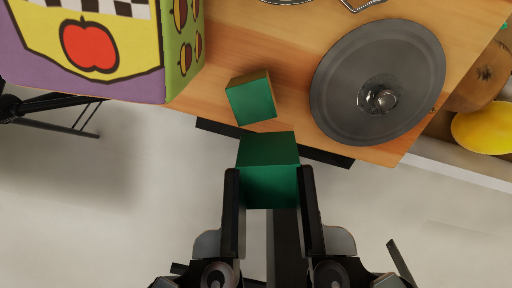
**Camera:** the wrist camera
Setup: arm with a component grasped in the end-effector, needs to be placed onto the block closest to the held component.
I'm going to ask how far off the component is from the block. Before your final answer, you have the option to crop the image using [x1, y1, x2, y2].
[150, 30, 340, 220]
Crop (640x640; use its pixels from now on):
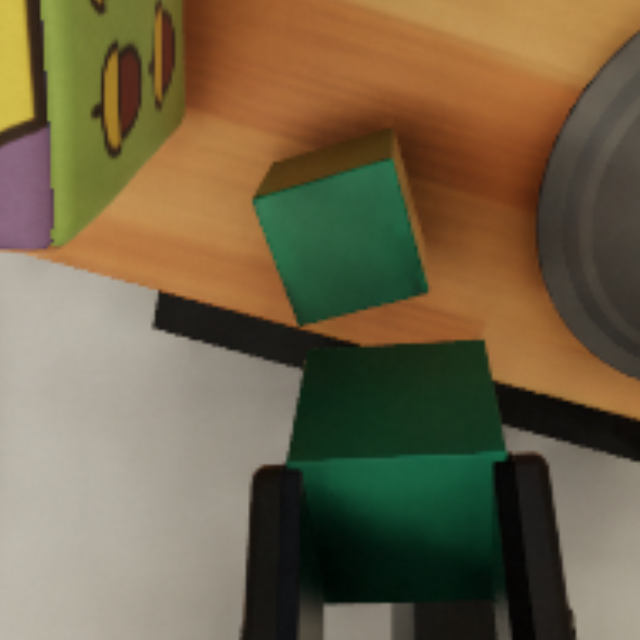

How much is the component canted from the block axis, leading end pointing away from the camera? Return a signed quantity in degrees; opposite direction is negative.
-3

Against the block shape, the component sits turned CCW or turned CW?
CW

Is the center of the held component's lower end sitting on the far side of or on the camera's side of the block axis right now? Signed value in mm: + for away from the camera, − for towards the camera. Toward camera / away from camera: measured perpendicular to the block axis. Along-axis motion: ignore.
16.8

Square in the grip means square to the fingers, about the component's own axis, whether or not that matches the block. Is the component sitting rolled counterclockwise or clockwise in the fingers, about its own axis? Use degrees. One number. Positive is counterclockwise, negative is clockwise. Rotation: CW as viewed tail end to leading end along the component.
0

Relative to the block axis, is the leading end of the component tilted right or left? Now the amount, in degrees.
0°
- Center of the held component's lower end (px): (400, 414)
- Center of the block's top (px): (342, 248)
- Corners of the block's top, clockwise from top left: (249, 199), (392, 156), (430, 294), (298, 328)
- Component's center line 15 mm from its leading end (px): (400, 469)
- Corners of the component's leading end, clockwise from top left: (306, 347), (485, 337), (485, 474), (326, 480)
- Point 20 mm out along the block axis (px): (335, 286)
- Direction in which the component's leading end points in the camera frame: [0.04, -0.55, 0.83]
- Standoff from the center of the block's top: 34.9 mm
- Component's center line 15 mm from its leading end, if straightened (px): (400, 465)
